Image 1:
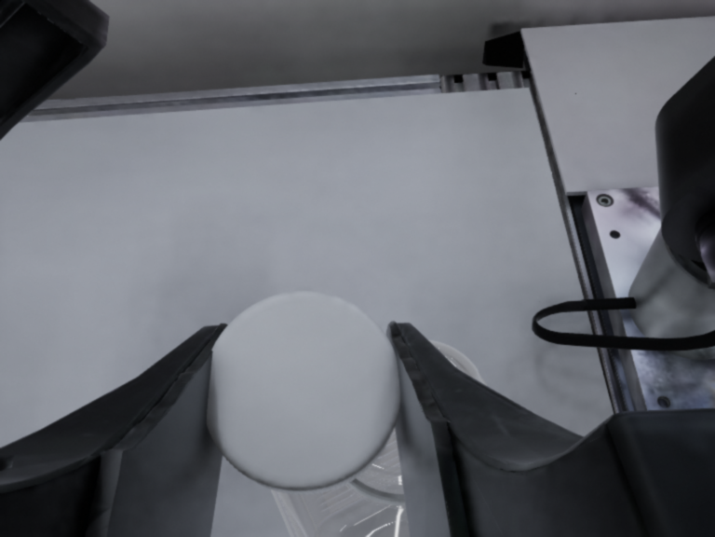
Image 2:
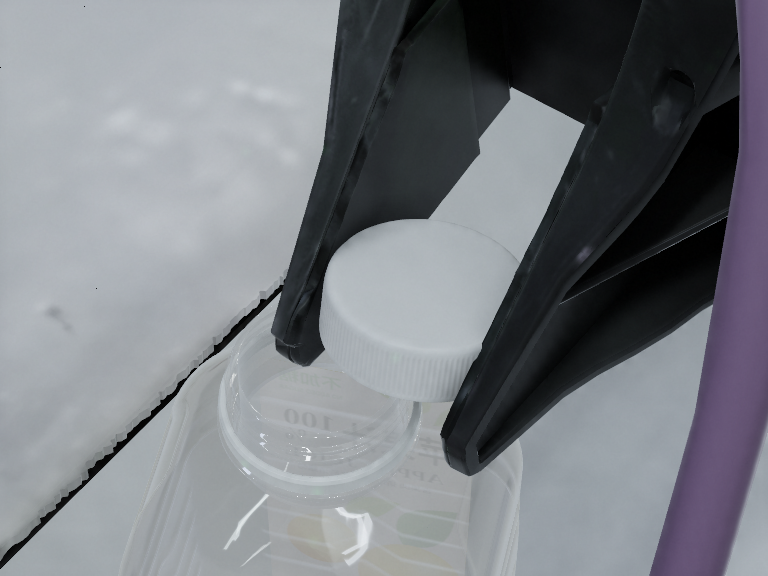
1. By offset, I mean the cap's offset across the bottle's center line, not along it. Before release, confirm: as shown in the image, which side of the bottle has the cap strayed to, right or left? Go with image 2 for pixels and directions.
Right
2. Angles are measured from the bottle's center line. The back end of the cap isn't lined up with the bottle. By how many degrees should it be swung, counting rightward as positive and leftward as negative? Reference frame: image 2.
-5°
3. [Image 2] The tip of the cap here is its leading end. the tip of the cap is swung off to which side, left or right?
left
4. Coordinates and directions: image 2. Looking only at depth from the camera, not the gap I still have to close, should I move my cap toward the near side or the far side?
Toward the far side.
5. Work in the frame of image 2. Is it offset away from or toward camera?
Toward
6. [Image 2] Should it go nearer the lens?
No
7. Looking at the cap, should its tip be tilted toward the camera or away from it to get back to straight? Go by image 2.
away
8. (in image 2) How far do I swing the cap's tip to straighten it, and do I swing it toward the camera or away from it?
13°, away from the camera
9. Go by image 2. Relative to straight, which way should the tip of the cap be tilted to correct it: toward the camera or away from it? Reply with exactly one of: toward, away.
away
